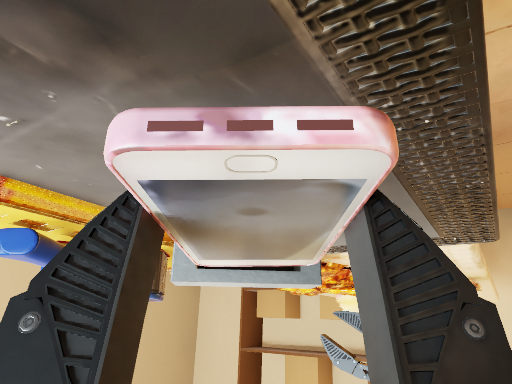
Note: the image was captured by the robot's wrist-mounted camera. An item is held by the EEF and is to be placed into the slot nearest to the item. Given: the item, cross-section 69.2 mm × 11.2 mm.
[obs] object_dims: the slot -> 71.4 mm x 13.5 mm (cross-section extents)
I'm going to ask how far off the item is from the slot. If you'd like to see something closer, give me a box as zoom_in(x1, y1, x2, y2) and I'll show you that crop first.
zoom_in(160, 60, 470, 370)
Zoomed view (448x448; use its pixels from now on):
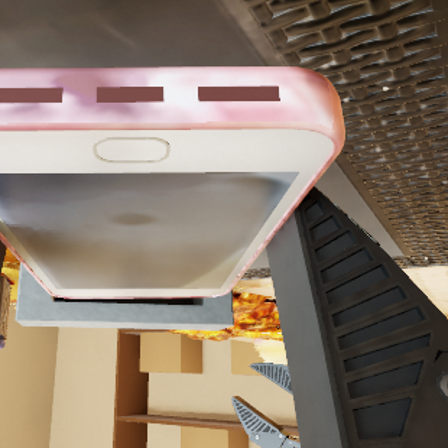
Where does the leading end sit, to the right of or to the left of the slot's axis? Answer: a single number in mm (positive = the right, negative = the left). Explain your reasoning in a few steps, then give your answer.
Leading end at x=138, y=285, slot at x=129, y=288
Gap along the axis ≈ 35.6 mm
Pushed straight in, it lands at x=130, y=297
Its miss has a component of 1.7 px to the right
Scale that way ≈ 2.15 px/mm
Offset = 1.7 / 2.15 = 0.8 mm
=> 0.8
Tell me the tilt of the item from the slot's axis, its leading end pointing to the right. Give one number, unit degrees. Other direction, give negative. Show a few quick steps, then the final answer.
Leading end at x=138, y=285
50 mm back along its center line: x=137, y=252
If it were straight, that would be at x=155, y=259
The difference has a component of 18.2 px to the left
At about 3.22 px/mm, that's 18.2 / 3.22 = 5.7 mm
Its back end leans asin(5.7 / 50) = 7° that way, so its leading end points to the right
=> 7
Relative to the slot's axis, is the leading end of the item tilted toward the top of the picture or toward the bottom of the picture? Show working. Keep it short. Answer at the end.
Leading end at x=138, y=285
50 mm back along its center line: x=137, y=252
If it were straight, that would be at x=155, y=259
The difference has a component of 7.0 px toward the top of the picture
At about 3.2 px/mm, that's 7.0 / 3.2 = 2.2 mm
Its back end leans asin(2.2 / 50) = 3° that way, so its leading end points toward the bottom of the picture
=> Down
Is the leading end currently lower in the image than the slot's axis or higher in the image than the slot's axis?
Lower
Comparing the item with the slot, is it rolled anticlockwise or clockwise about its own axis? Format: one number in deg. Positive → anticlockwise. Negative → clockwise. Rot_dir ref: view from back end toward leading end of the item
1
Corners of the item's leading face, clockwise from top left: x=66, y=272, x=211, y=271, x=212, y=298, x=65, y=299
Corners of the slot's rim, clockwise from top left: x=52, y=271, x=204, y=277, x=205, y=305, x=50, y=301
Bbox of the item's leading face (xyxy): [65, 271, 212, 299]
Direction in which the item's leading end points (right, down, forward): [0.01, 0.37, 0.93]
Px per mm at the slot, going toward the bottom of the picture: 2.2
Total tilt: 7°
